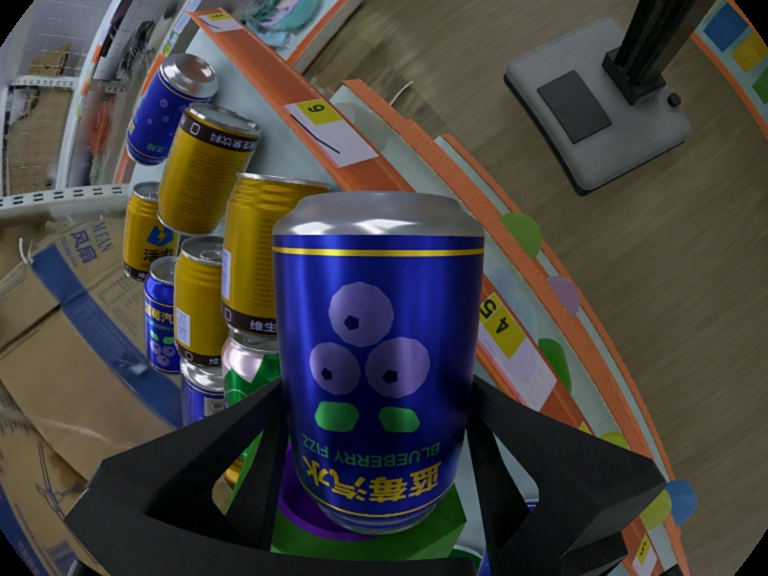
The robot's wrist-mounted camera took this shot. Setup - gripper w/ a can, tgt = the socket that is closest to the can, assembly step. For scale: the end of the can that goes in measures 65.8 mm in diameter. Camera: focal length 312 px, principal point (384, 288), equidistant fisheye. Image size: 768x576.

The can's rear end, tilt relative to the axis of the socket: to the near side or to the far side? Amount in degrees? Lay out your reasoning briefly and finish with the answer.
If it were straight, the can would be seen about 39° from end-on
It's seen about 43° from end-on
Its rear end leans 43 - 39 = 4° to the far side, so its leading end points to the near side
Final answer: 4 deg to the far side
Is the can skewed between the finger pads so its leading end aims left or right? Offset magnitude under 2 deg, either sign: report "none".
none
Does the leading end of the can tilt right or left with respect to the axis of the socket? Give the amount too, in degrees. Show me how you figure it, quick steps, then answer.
Leading end at (377, 486)
50 mm back along its center line: (377, 392)
If it were straight, that would be at (388, 398)
The difference has a component of 10.9 px left
At about 2.81 px/mm, that's 10.9 / 2.81 = 3.9 mm
Its rear end leans asin(3.9 / 50) = 4° that way, so its leading end points right
Final answer: 4 deg right
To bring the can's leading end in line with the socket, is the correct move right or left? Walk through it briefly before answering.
Leading end at (377, 486), socket at (347, 475)
Gap along the axis ≈ 6.2 mm
Pushed straight in, it lands at (376, 494)
Its miss has a component of 30.1 px right
Scale that way ≈ 2.17 px/mm
Offset = 30.1 / 2.17 = 13.9 mm
Final answer: left
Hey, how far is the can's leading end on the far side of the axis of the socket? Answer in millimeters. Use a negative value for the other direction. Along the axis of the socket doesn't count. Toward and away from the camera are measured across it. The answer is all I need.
-10.9
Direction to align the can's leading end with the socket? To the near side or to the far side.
far side
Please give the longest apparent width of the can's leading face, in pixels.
124
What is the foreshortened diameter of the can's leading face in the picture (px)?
86
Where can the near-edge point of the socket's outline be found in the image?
(340, 532)
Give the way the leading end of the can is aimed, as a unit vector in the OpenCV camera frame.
[-0.01, 0.98, 0.19]
